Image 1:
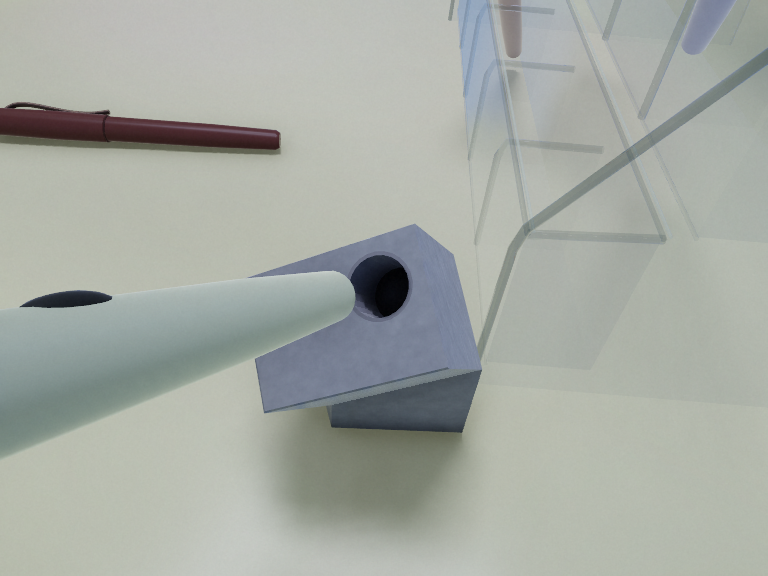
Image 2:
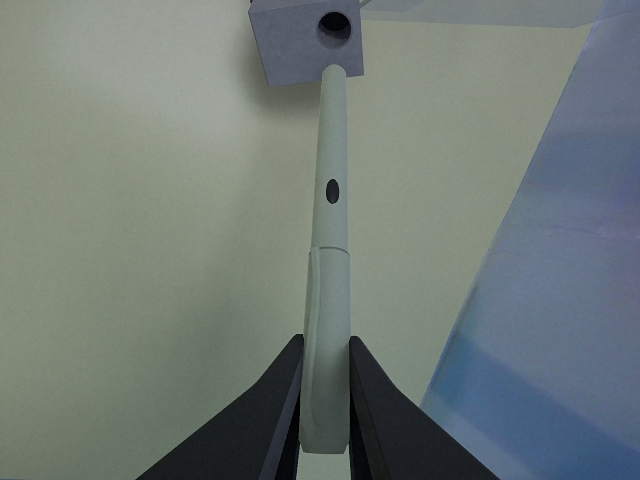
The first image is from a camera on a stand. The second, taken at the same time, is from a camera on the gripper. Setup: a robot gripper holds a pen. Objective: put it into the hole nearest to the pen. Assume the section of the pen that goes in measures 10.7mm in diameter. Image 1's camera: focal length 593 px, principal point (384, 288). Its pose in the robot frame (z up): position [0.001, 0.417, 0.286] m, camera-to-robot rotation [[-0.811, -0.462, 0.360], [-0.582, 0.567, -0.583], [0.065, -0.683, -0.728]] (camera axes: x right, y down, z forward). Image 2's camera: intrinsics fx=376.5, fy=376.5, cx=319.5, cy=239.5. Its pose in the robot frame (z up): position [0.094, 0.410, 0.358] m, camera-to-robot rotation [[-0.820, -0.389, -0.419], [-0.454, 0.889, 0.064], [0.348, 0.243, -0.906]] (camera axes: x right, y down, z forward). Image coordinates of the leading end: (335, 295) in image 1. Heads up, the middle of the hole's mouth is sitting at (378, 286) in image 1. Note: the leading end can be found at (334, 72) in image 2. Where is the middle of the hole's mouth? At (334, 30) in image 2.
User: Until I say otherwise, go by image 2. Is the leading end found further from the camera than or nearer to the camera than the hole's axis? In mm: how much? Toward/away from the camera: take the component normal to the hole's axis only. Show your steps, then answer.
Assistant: Image 2: leading end at (334, 72), hole at (334, 30)
Image 1: leading end at (335, 295), hole at (378, 286)
Let g be the gap along the axis, d the offset away from image 2's camera, and s the offset to the right in image 2
s ≈ 0.8 mm
In image 2 it looks 15.4 mm out along the axis: 0.37 g + 0.93 d - 0.01 s = 15.4
In image 1 it looks 7.3 mm out along the axis: 0.37 g - 0.41 d - 0.83 s = 7.3
Solving: g = 27.7 mm, d = 5.6 mm
Answer: further, 5.6 mm
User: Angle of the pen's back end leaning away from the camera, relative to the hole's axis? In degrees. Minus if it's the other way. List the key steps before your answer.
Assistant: Leading end at (334, 72)
50 mm back along its center line: (331, 167)
If it were straight, that would be at (331, 144)
The difference has a component of 25.2 px further from the camera
At about 2.3 px/mm, that's 25.2 / 2.3 = 11.0 mm
Its back end leans asin(11.0 / 50) = 13° that way, so its leading end points nearer to the camera
Answer: 13
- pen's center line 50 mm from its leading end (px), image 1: (169, 337)
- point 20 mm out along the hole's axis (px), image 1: (345, 273)
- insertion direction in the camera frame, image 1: [0.34, 0.13, 0.93]
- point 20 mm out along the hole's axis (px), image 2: (333, 50)
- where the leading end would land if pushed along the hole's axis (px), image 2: (335, 43)
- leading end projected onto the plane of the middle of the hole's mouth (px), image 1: (383, 309)
